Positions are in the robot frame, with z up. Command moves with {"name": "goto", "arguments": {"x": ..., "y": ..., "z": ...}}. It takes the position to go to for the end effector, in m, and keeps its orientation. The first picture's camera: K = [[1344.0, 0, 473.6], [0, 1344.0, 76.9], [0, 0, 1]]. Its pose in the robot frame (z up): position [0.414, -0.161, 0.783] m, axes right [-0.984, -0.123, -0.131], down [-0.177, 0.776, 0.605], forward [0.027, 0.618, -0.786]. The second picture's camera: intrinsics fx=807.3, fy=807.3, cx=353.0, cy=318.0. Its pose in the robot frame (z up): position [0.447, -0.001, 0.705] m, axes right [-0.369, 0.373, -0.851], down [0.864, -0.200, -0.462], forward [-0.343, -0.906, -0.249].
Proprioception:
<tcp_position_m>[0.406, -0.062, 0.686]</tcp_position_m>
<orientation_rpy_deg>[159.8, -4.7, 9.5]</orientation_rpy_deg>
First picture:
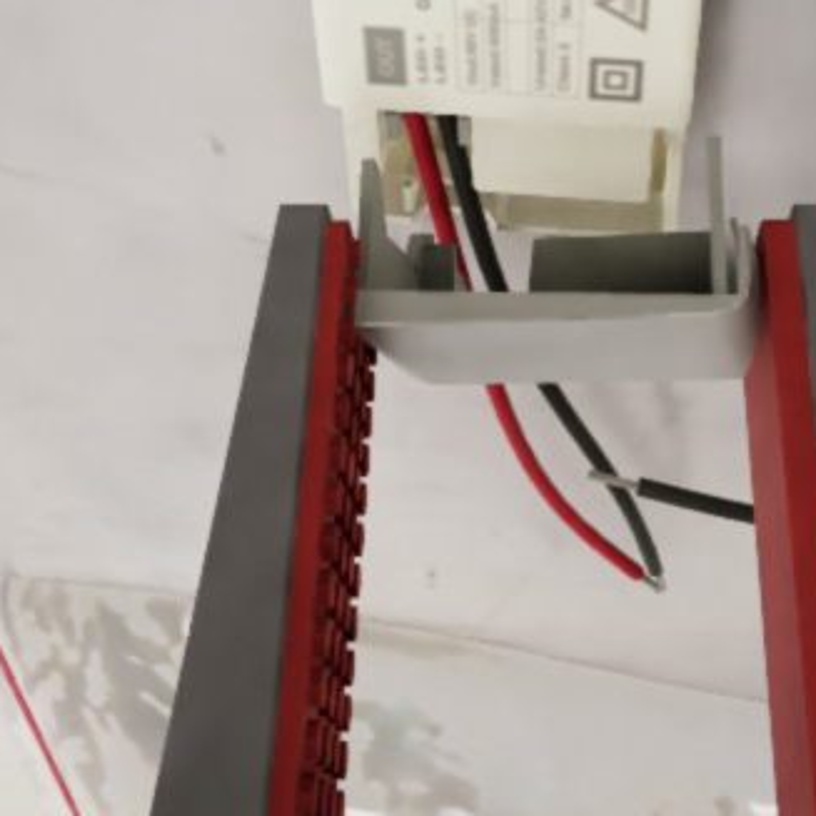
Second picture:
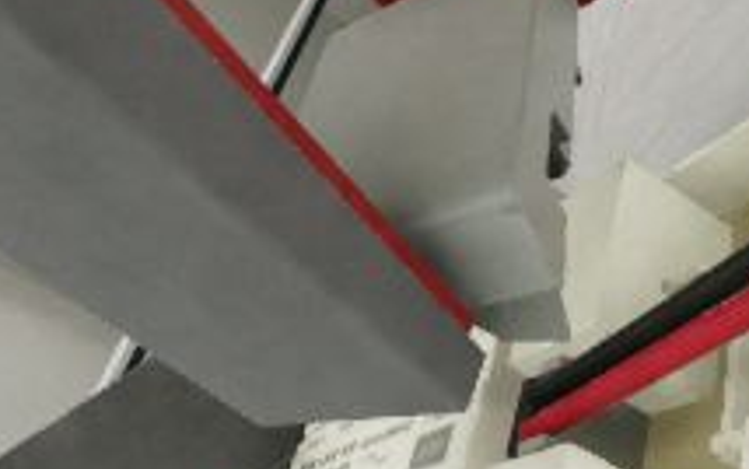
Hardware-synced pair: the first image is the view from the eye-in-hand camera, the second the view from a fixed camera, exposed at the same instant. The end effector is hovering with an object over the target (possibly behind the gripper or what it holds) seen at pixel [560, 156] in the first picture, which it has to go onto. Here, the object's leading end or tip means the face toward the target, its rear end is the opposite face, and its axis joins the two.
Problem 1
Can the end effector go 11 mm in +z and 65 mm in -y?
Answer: {"name": "goto", "arguments": {"x": 0.406, "y": -0.127, "z": 0.697}}
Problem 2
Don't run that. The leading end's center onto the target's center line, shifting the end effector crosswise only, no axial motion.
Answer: {"name": "goto", "arguments": {"x": 0.406, "y": -0.059, "z": 0.686}}
